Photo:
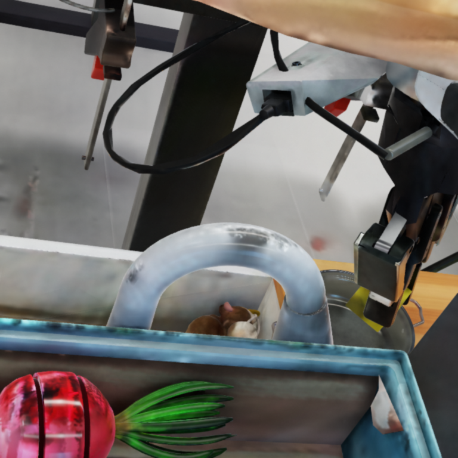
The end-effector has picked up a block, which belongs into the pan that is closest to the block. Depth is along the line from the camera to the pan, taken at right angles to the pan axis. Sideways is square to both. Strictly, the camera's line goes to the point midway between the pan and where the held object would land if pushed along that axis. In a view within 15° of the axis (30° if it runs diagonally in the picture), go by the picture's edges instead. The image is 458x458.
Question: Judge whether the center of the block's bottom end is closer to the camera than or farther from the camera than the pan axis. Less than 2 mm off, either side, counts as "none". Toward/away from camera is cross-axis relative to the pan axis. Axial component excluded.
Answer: closer
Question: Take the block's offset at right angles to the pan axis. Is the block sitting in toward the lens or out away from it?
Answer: in
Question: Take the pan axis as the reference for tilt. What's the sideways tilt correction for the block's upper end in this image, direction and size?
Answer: Left, 7°
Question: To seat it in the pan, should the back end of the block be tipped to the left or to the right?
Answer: left
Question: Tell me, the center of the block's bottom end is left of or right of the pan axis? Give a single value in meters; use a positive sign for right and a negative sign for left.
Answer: 0.0057
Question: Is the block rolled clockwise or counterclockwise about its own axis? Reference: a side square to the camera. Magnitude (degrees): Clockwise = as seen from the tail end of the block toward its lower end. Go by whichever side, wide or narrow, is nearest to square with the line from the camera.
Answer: 2° counterclockwise
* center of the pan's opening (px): (354, 317)
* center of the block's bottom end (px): (368, 309)
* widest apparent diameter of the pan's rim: 127 px
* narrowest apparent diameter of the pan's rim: 83 px
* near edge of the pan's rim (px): (331, 354)
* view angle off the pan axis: 48°
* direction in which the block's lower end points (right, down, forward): [-0.39, 0.64, 0.67]
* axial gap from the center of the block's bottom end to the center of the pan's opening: 0.0186 m
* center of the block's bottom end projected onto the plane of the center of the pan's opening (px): (359, 325)
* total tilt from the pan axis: 7°
